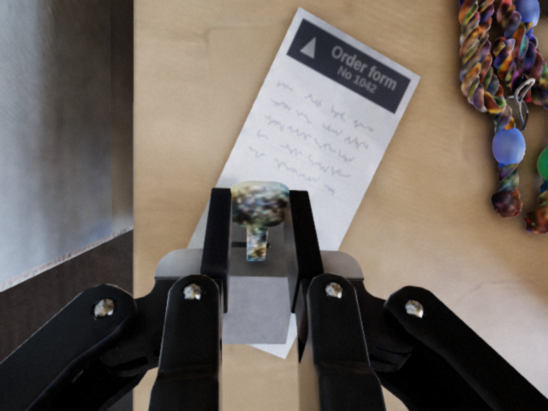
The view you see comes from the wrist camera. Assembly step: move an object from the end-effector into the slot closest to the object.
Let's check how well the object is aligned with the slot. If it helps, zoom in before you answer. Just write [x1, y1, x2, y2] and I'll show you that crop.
[170, 100, 400, 330]
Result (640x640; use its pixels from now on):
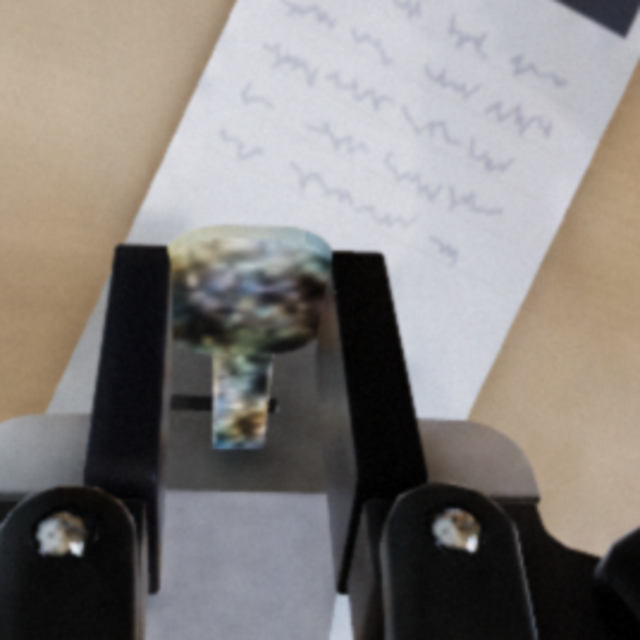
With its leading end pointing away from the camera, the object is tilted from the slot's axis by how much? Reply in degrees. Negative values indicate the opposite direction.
22
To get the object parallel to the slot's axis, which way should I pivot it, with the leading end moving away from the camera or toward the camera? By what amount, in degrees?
toward, 22 degrees
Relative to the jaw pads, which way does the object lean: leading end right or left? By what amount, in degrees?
0 degrees
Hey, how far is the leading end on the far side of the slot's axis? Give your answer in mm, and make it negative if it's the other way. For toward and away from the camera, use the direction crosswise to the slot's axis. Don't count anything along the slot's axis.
-11
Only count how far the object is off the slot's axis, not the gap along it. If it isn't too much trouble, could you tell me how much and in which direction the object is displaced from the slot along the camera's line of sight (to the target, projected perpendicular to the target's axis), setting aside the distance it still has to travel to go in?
11 mm toward the camera
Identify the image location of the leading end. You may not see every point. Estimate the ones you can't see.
(237, 440)
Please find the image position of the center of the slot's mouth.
(218, 403)
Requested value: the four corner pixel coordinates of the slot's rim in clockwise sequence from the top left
(158, 394), (277, 398), (278, 412), (157, 409)
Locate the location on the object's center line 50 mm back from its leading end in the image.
(252, 252)
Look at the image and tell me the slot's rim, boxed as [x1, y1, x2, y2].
[157, 394, 278, 412]
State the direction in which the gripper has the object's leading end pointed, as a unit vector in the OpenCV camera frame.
[-0.08, 0.60, 0.80]
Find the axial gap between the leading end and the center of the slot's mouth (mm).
1 mm
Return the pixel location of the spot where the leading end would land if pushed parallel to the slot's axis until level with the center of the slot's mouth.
(237, 445)
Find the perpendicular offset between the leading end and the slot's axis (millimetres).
12 mm
